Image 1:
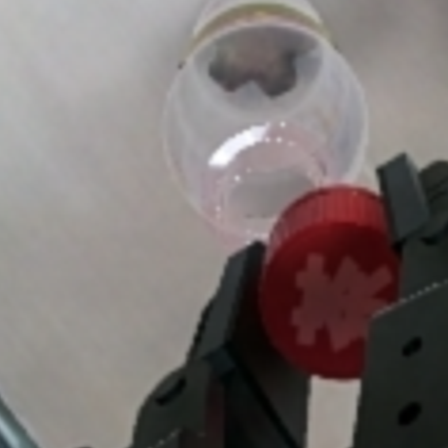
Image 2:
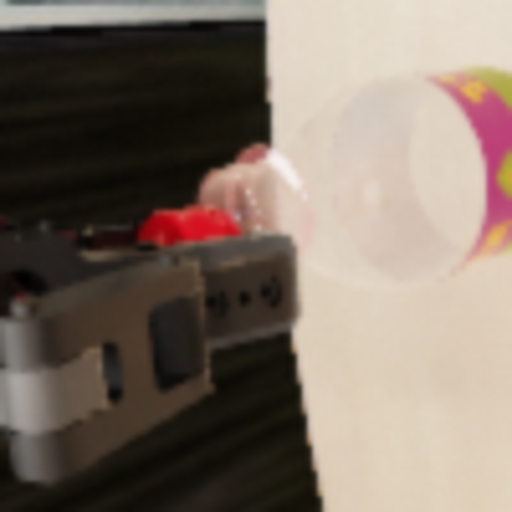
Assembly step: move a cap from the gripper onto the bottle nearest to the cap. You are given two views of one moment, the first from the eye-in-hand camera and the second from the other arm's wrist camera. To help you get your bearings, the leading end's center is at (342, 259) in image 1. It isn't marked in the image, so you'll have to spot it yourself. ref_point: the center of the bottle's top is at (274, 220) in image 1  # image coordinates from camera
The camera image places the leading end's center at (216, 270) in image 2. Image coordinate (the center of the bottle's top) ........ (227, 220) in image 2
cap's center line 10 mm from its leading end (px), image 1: (342, 286)
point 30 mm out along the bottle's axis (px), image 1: (281, 295)
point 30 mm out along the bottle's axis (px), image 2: (141, 242)
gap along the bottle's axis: 14.0 mm
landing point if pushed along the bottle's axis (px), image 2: (255, 258)
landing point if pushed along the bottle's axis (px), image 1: (333, 228)
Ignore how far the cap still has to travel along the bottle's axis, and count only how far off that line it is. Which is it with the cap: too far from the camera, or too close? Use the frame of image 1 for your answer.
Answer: Too far from the camera, 4.4 mm.
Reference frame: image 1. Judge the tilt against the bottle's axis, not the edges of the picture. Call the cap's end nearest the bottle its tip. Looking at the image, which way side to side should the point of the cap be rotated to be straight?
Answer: Left
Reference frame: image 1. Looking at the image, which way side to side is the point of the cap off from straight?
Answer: Right
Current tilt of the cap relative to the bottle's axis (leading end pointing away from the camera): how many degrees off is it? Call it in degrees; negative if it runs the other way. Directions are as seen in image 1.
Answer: 1
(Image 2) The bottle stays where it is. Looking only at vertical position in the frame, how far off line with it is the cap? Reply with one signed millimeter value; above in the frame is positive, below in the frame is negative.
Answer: -10.4 mm
